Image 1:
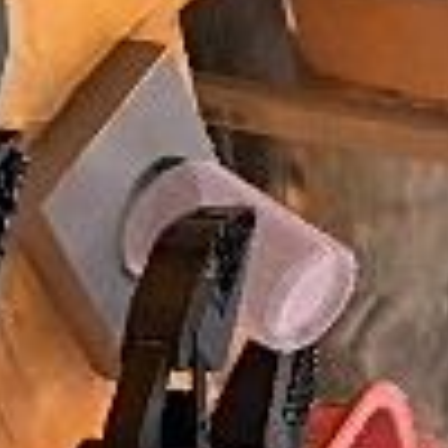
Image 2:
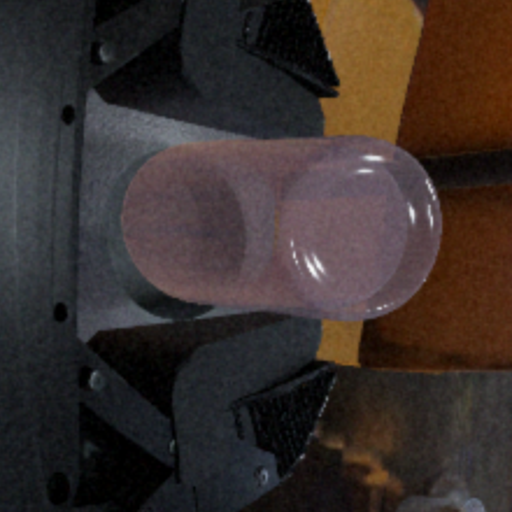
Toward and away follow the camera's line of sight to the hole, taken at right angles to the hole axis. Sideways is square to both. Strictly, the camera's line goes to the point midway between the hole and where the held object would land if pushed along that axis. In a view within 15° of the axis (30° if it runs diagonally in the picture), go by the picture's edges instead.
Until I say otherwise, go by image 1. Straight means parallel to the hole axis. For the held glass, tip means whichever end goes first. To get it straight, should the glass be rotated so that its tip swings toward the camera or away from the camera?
Toward the camera

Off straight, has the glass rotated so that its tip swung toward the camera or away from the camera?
Away from the camera

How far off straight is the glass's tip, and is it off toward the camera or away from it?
9.5°, away from the camera

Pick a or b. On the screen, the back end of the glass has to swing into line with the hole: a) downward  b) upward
b

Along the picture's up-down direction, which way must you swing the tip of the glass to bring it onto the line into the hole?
Downward

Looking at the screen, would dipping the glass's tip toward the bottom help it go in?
Yes

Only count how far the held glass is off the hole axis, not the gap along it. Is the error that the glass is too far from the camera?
No

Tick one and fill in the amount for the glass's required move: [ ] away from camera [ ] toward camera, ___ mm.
Away from camera, 5.3 mm

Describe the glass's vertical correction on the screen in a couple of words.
Move it down

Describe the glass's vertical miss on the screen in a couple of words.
Too far up

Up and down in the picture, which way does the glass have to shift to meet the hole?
Down
